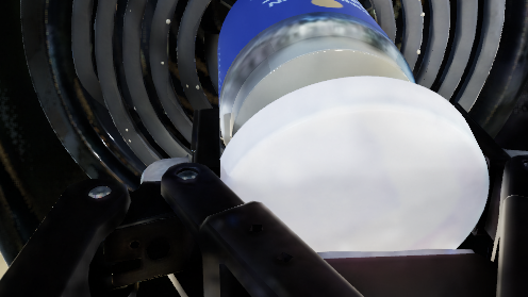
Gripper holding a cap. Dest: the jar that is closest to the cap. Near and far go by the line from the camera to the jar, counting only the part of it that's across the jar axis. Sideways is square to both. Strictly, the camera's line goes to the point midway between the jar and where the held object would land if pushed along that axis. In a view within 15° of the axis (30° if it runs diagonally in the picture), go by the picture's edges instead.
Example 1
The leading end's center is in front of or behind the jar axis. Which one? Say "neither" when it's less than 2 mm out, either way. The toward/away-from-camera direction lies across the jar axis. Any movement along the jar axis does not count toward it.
in front
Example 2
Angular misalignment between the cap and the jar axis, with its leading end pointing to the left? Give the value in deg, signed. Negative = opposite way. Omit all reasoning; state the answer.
-4
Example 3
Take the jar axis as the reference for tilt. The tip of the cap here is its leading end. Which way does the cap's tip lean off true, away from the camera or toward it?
Toward
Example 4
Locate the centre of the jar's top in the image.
[328, 141]
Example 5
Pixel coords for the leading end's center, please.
[342, 182]
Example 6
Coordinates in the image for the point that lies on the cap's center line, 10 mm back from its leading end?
[351, 211]
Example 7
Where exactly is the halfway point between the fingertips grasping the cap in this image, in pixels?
[320, 128]
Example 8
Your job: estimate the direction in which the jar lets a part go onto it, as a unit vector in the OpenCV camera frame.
[-0.05, -0.43, 0.90]
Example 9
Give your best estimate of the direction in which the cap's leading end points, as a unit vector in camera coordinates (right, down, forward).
[-0.04, -0.59, 0.81]
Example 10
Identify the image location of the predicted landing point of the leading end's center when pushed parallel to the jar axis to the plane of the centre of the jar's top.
[323, 134]
